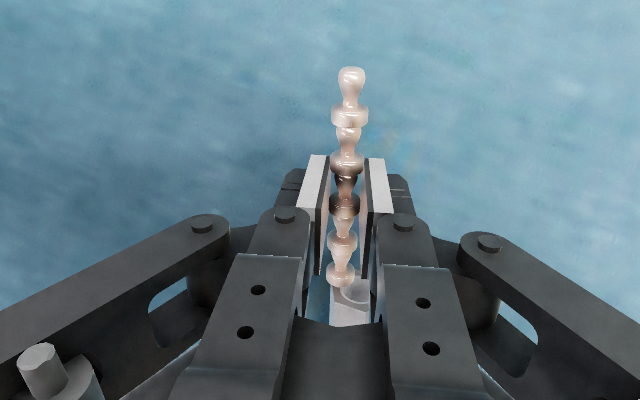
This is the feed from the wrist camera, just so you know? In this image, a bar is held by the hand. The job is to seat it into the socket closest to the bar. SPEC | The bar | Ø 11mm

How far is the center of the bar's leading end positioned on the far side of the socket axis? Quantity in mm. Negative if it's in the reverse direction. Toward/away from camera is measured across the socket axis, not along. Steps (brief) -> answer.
Leading end at (340,278), socket at (360,289)
Gap along the axis ≈ 1.2 mm
Pushed straight in, it lands at (340,280)
Its miss has a component of 7.1 px away from the camera
Scale that way ≈ 1.77 px/mm
Offset = 7.1 / 1.77 = 4.0 mm
So: +4.0
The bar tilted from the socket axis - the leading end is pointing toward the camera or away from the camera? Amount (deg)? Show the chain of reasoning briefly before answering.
If it were straight, the bar would be seen about 49° from end-on
It's seen about 46° from end-on
Its tail end leans 49 - 46 = 3° toward the camera, so its leading end points away from the camera
So: Away, 3°
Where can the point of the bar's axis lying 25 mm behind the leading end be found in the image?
(343,226)
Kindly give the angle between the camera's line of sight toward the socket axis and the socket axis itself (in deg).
48°
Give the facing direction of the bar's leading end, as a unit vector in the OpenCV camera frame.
[-0.02, 0.84, 0.54]
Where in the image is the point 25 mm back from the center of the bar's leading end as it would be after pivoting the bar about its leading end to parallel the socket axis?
(343,224)
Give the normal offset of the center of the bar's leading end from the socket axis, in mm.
8.8 mm
